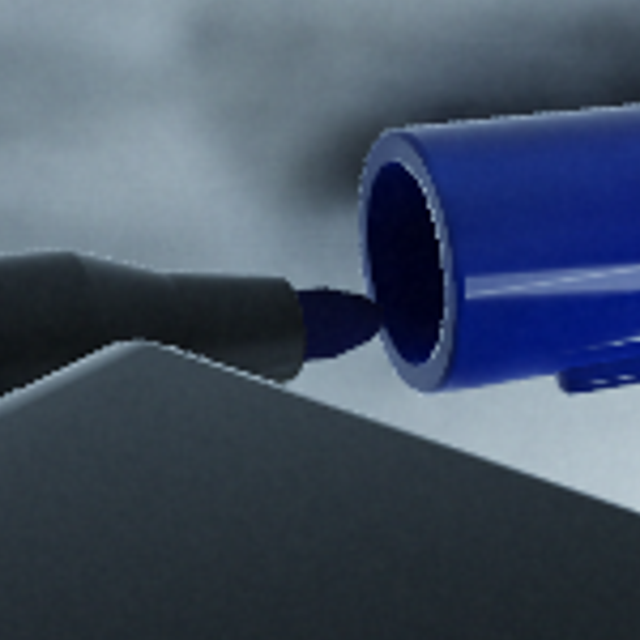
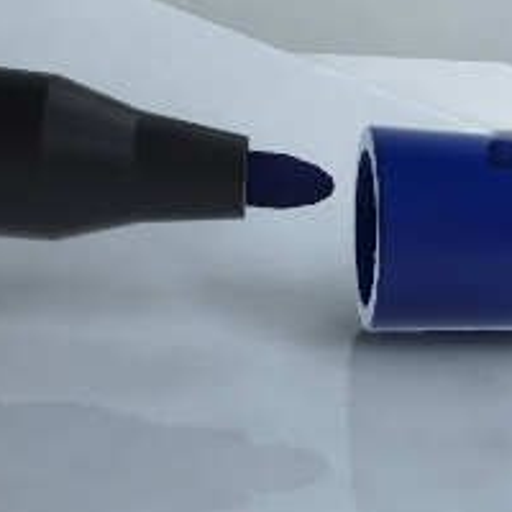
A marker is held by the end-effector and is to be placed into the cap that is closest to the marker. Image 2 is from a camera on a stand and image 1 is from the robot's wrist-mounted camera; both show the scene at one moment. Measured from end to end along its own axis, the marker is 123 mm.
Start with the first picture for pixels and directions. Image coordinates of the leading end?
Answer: (383, 316)
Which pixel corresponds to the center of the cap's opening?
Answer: (404, 263)
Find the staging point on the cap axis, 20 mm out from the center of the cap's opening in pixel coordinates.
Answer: (110, 303)
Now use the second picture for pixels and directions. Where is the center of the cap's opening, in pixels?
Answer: (365, 228)
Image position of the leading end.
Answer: (335, 186)
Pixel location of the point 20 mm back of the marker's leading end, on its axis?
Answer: (71, 160)
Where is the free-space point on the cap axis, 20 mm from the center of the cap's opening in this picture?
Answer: (109, 220)
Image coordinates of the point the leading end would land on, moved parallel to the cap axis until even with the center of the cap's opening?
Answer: (367, 188)
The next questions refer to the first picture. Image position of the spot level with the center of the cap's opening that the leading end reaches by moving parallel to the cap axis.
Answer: (421, 310)
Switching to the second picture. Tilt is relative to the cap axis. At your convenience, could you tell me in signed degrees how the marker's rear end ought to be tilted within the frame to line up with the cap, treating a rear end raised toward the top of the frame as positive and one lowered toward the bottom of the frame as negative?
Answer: -3°
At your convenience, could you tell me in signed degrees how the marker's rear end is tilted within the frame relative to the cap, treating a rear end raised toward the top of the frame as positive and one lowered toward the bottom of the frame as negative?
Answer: +3°
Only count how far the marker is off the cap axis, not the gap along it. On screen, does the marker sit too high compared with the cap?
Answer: Yes
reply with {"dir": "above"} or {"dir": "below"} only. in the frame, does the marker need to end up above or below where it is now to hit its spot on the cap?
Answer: {"dir": "below"}
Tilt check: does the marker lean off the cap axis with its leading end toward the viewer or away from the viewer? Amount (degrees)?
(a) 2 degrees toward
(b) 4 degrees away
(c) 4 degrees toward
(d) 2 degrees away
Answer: c
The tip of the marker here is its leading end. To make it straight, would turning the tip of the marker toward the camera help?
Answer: No
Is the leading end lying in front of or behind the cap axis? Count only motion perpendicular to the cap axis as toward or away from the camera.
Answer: in front
